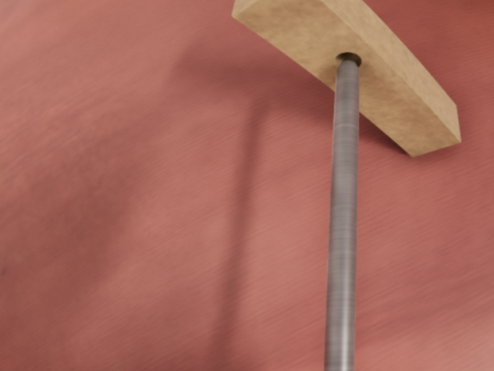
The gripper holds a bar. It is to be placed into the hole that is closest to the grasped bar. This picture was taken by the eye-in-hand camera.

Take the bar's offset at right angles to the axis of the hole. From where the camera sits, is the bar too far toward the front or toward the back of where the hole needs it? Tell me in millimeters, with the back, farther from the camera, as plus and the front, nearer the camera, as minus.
-1.6 mm

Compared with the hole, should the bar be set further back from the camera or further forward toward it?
Further back
